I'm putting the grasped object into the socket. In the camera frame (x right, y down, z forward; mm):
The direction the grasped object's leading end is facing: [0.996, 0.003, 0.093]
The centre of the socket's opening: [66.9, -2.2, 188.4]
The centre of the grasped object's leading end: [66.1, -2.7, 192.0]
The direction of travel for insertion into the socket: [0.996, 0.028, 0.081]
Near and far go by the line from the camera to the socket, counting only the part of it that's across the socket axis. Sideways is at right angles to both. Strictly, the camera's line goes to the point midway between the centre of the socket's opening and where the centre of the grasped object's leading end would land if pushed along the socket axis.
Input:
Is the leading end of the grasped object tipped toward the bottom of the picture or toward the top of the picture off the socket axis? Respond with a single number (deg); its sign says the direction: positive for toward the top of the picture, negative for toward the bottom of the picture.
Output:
+1
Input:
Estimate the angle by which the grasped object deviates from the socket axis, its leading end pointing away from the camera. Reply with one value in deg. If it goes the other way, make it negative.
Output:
+1
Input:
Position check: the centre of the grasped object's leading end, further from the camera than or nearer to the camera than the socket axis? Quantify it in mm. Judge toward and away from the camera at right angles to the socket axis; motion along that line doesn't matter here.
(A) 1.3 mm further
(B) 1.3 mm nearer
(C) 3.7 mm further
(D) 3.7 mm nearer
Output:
C
